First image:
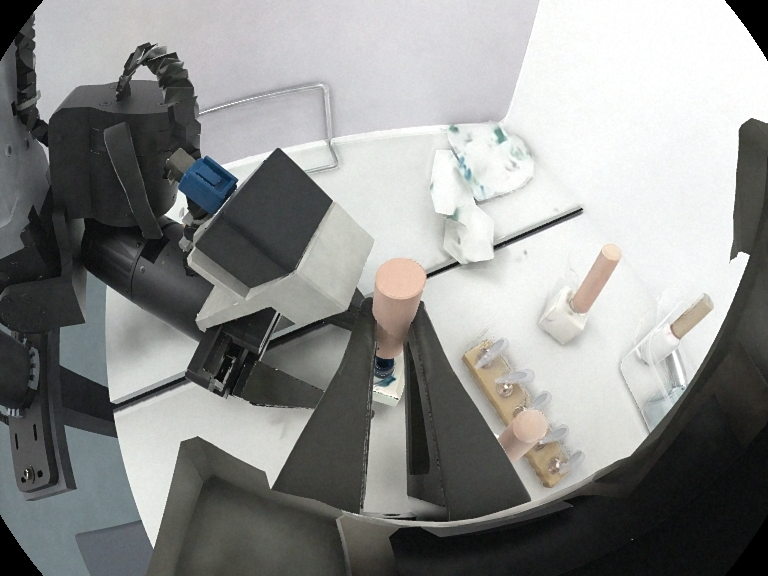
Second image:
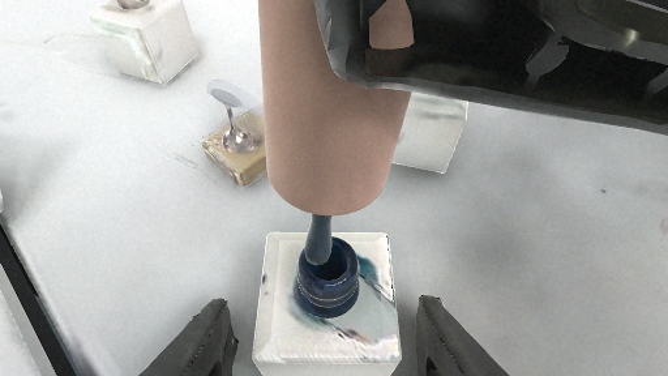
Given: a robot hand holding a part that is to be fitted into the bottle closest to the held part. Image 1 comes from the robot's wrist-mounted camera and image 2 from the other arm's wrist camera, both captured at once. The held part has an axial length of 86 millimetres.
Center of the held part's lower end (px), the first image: (384, 355)
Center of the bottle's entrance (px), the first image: (383, 360)
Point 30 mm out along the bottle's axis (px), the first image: (387, 340)
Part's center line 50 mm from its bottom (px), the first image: (391, 322)
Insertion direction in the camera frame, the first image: [-0.06, 0.51, 0.86]
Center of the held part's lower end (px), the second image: (317, 257)
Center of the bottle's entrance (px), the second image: (328, 260)
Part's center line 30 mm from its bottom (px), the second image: (330, 139)
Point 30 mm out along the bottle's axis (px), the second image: (330, 150)
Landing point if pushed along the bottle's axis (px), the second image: (317, 261)
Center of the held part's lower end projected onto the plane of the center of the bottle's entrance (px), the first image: (384, 356)
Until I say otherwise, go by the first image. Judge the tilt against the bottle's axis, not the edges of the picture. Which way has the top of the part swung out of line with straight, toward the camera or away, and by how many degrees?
Toward the camera, 4.0°
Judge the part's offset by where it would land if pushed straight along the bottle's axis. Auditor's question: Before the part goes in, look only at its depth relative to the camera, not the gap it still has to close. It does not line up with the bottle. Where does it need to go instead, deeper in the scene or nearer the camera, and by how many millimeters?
Nearer the camera, 2.1 mm
